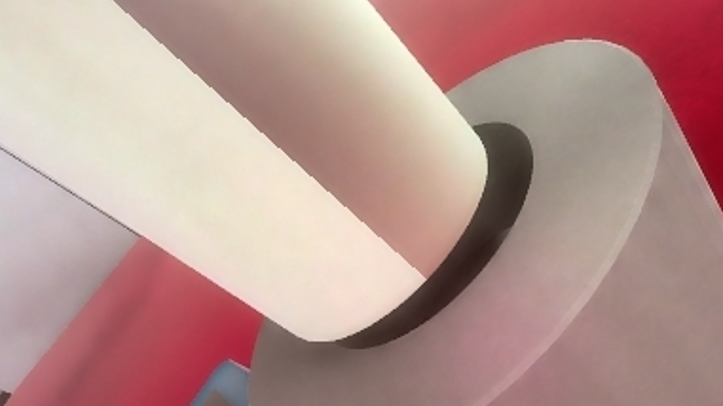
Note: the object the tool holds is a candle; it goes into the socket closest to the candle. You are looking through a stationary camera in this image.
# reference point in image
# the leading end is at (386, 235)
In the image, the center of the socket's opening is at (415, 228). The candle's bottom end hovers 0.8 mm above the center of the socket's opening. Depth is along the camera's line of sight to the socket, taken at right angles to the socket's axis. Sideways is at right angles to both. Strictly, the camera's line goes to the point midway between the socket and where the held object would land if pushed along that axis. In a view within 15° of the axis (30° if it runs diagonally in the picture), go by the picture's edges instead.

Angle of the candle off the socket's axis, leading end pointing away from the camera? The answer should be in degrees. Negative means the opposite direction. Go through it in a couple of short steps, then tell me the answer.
Leading end at (386, 235)
30 mm back along its center line: (245, 107)
If it were straight, that would be at (243, 110)
The difference has a component of 0.7 px away from the camera
At about 1.02 px/mm, that's 0.7 / 1.02 = 0.7 mm
Its back end leans asin(0.7 / 30) = 1° that way, so its leading end points toward the camera
Answer: -1

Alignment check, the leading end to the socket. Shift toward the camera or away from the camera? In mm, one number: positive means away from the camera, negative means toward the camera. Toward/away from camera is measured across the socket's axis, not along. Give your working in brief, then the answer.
Leading end at (386, 235), socket at (415, 228)
Gap along the axis ≈ 0.8 mm
Pushed straight in, it lands at (389, 237)
Its miss has a component of 13.7 px away from the camera
Scale that way ≈ 2.38 px/mm
Offset = 13.7 / 2.38 = 5.8 mm
Answer: -5.8
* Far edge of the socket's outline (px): (375, 195)
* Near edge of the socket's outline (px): (475, 278)
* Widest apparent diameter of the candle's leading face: 264 px
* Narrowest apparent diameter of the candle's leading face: 107 px
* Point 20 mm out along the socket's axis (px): (327, 146)
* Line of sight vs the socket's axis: 65°
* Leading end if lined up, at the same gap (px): (412, 225)
